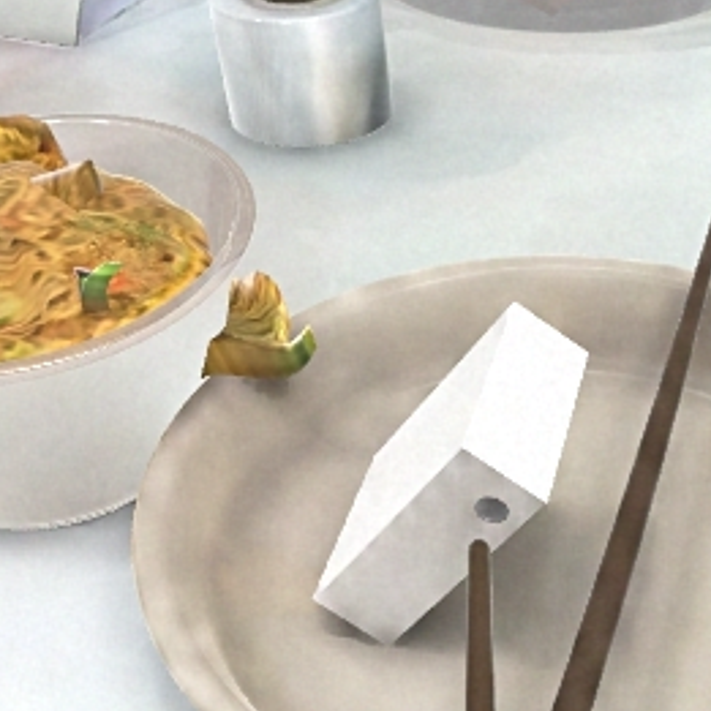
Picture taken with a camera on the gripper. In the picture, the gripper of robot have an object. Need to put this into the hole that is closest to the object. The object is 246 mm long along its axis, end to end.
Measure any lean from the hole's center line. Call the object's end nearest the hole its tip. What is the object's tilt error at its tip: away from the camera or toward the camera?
The tip is off by 3° away from the camera.
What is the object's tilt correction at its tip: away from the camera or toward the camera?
The tip needs 3° toward the camera.
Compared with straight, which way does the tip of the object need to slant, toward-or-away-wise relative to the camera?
Toward the camera
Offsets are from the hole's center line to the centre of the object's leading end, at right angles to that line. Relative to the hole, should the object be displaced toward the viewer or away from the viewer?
Away from the viewer
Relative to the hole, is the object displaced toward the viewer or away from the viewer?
Toward the viewer
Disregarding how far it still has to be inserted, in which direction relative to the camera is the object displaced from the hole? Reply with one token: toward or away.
toward
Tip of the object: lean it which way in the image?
Right
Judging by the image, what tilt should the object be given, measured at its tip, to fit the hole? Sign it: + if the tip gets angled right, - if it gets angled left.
13°
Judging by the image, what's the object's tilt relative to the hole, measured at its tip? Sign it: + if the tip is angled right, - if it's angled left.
-13°
